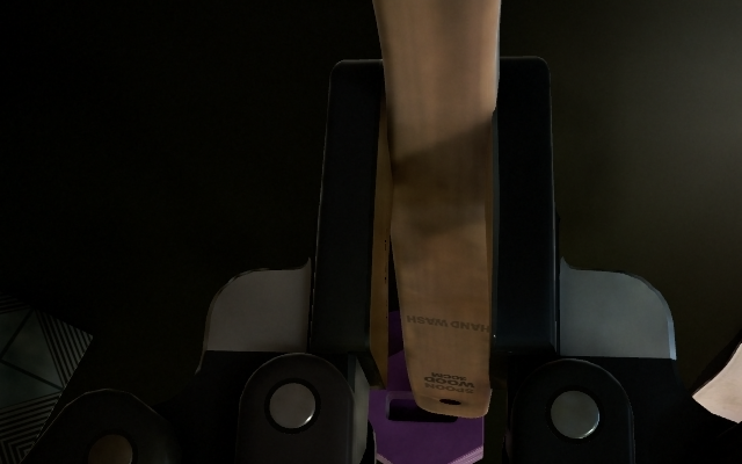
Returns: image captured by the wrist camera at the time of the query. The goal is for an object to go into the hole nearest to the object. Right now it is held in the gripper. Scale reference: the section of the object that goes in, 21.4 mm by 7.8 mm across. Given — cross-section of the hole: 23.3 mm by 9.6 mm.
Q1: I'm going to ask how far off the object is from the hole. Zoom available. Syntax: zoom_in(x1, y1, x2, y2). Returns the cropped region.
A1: zoom_in(310, 194, 580, 464)
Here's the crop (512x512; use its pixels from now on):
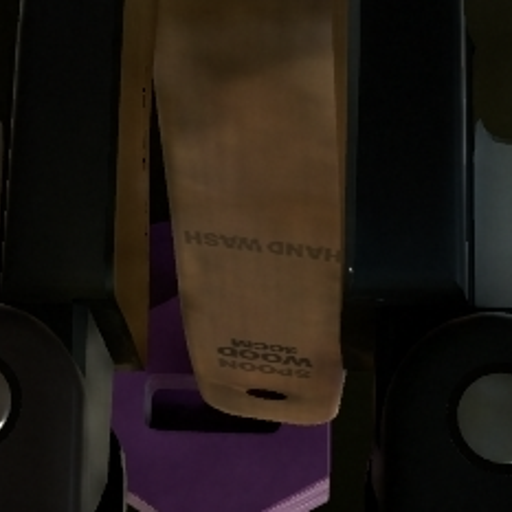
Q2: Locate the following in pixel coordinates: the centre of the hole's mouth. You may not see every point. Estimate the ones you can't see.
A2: (212,403)
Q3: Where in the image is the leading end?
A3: (271,399)
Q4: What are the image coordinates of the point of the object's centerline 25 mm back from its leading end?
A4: (269,363)
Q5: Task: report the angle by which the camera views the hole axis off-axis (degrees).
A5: 12
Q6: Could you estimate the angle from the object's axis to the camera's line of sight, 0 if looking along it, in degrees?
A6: 12
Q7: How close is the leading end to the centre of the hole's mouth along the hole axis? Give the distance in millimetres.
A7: Can't tell exactly when looking along the axis: roughly 11 to 40 mm. A side view would settle it.
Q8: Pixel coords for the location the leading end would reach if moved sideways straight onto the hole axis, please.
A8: (207,385)
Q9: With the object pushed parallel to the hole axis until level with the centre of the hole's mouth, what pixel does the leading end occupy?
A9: (273,416)
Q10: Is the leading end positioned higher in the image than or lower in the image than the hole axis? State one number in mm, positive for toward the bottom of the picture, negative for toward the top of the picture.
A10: +2.4
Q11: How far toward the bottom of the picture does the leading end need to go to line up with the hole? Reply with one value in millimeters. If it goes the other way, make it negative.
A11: -2.4
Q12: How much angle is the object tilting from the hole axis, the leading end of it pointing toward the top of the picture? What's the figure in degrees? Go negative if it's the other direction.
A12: 0
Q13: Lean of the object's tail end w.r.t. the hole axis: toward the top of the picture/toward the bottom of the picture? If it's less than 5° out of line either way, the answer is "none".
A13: none
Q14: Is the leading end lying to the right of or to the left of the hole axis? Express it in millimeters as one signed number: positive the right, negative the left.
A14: +10.2
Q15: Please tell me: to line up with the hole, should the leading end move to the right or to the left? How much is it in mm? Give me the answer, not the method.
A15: 10.2 mm left
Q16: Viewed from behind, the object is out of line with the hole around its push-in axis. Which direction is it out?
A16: Clockwise
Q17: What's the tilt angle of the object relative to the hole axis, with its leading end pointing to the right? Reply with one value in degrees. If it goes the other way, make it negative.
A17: -1
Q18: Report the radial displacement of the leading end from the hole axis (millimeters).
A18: 10.5
